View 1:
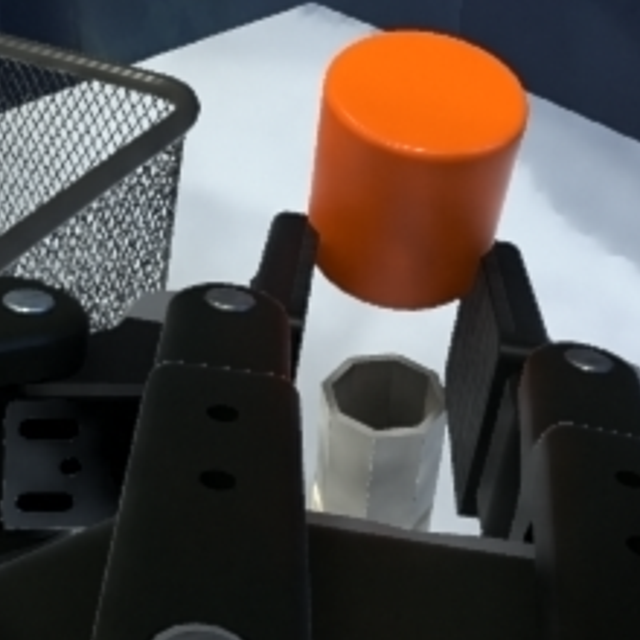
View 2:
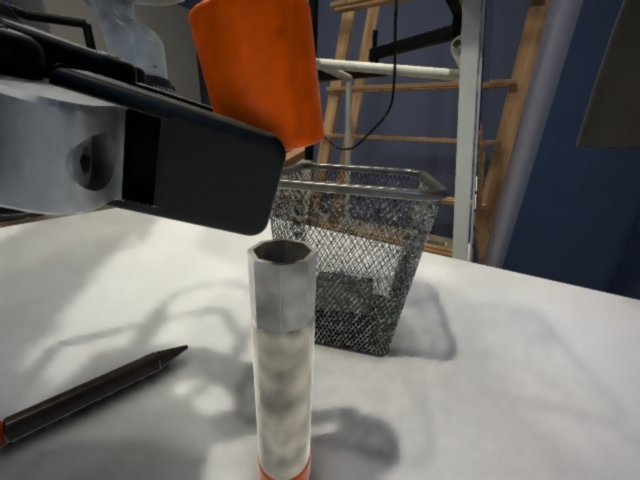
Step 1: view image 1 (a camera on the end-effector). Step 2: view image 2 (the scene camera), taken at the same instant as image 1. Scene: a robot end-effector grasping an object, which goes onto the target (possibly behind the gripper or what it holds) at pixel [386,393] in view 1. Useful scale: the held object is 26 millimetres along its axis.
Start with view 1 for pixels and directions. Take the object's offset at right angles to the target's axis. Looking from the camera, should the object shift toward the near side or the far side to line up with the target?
Far side

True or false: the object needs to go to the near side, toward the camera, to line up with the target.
False

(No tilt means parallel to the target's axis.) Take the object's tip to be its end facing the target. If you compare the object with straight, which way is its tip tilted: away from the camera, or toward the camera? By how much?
Away from the camera, 11 degrees

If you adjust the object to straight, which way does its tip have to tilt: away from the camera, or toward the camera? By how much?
Toward the camera, 11 degrees

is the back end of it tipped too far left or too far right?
right
